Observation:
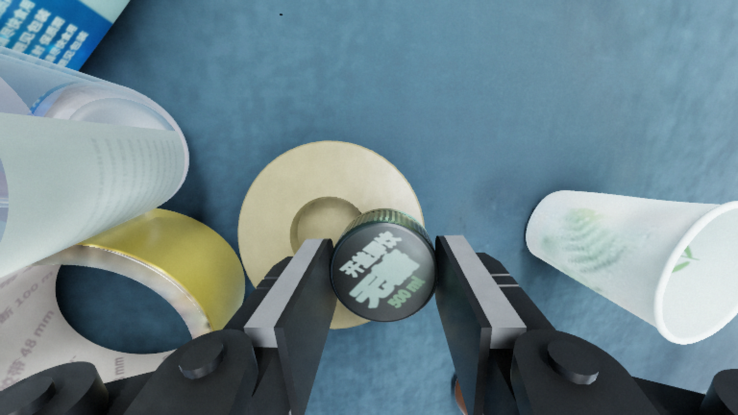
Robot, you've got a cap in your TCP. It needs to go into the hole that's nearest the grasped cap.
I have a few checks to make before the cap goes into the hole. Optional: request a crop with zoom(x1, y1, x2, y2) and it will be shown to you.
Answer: zoom(250, 40, 580, 370)
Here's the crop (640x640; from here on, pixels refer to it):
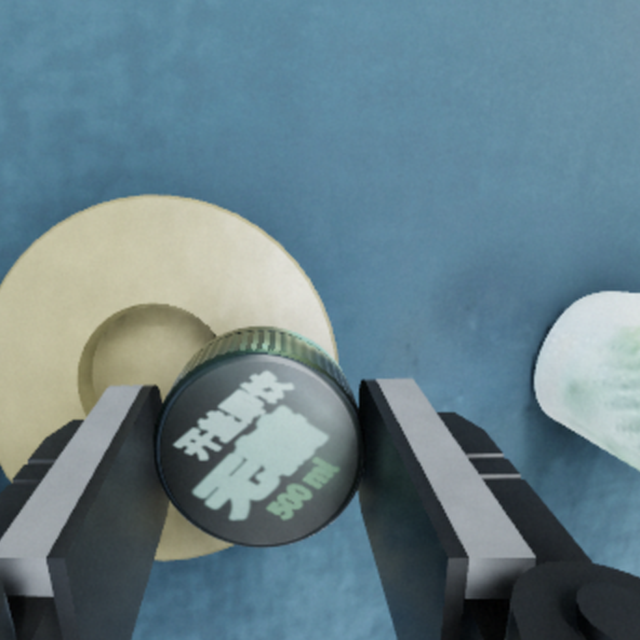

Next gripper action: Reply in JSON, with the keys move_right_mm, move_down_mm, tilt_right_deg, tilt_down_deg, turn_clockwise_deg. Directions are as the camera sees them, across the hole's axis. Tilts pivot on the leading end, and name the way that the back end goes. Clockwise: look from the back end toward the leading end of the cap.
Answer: {"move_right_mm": -22.5, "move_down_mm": -2.4, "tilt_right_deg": 0, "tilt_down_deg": -9, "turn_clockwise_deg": 0}

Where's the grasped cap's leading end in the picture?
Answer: (261, 414)

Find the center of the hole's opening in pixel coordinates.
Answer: (153, 381)

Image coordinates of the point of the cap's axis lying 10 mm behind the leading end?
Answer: (261, 439)

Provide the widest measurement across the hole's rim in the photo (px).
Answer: 156 px

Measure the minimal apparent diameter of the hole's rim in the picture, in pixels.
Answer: 152 px

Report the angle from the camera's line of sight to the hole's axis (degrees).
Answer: 15°

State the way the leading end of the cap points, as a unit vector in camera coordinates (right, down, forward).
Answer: [0.07, -0.21, 0.98]

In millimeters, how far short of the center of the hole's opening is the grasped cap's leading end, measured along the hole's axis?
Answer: Hard to tell when looking along the axis: probably 16 to 28 mm. A look from the side would help.

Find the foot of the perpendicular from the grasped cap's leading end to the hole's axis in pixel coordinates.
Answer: (130, 398)

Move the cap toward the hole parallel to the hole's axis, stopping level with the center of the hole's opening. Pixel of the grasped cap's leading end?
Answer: (261, 394)

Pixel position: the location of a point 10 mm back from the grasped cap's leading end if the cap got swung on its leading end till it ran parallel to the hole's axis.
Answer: (261, 428)

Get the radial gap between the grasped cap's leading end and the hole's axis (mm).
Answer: 22.6 mm
